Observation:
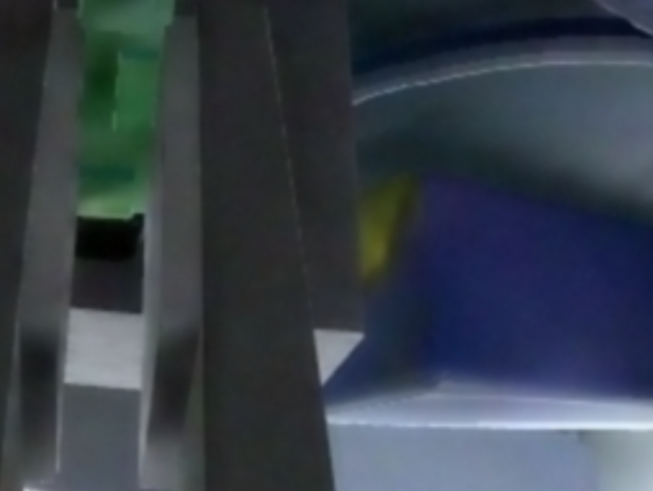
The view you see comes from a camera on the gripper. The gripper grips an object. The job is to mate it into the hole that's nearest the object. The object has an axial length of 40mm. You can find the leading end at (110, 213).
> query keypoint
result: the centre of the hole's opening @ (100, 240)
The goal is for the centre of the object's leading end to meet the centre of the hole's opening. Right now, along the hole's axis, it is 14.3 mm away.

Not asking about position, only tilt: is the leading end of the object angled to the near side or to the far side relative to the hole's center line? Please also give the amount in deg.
8° to the near side

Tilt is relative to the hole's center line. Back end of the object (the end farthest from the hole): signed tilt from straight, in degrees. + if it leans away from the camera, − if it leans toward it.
8°

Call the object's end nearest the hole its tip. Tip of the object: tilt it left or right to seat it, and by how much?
Left by 6°

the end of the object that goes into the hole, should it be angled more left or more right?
left

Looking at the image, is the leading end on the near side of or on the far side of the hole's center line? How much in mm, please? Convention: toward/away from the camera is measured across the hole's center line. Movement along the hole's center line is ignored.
3.3 mm to the near side

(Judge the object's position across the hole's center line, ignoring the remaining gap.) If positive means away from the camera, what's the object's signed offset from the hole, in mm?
-3.3 mm

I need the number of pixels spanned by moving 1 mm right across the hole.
8.0

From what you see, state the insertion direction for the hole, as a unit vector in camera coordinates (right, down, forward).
[-0.14, 0.53, 0.84]

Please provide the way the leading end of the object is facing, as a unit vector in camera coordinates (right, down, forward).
[-0.07, 0.66, 0.75]

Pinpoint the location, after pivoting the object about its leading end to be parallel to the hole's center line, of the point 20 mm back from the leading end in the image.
(133, 122)

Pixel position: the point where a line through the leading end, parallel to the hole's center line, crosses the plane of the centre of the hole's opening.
(97, 265)
